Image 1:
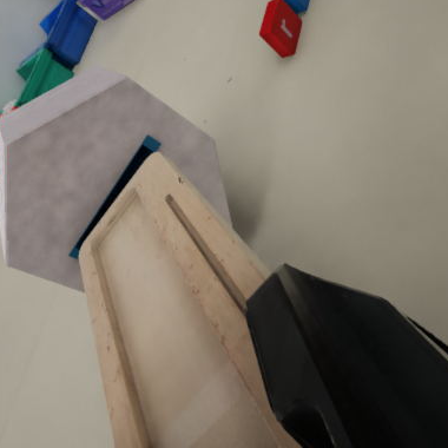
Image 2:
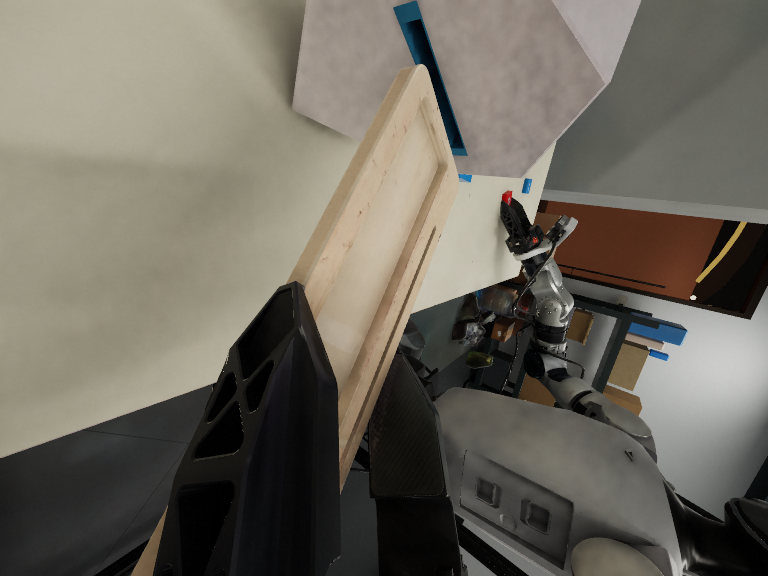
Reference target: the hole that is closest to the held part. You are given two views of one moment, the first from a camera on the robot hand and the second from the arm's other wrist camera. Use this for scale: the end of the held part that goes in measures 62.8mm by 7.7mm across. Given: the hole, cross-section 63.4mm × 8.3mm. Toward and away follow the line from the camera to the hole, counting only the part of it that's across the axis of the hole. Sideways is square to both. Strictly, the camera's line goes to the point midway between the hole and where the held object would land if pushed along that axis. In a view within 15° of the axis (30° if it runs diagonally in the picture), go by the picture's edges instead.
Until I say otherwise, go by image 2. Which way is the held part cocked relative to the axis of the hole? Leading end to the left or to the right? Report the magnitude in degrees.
0°

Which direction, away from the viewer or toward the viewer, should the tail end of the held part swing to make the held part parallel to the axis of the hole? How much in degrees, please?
away, 9°
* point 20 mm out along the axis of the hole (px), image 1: (129, 218)
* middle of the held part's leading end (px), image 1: (120, 204)
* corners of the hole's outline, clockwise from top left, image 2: (401, 23), (420, 18), (464, 148), (449, 148)
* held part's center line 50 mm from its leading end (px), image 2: (395, 228)
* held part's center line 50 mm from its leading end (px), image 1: (151, 274)

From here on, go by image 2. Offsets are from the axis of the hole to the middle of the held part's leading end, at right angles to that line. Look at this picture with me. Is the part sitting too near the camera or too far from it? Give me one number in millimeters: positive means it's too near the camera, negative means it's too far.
+0.9 mm

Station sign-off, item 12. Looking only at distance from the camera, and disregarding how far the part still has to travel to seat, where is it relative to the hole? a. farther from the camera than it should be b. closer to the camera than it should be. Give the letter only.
b
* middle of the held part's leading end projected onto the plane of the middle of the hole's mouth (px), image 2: (451, 102)
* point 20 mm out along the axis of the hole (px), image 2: (420, 135)
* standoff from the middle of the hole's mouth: 15.7 mm
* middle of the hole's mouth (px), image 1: (114, 200)
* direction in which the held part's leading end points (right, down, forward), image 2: [0.38, -0.88, 0.27]
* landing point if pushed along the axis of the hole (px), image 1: (109, 191)
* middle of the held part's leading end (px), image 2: (438, 132)
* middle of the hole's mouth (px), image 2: (438, 97)
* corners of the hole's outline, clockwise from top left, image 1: (142, 144), (154, 152), (87, 252), (75, 247)

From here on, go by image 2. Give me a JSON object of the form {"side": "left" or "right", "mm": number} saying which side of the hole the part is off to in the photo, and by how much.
{"side": "right", "mm": 6.2}
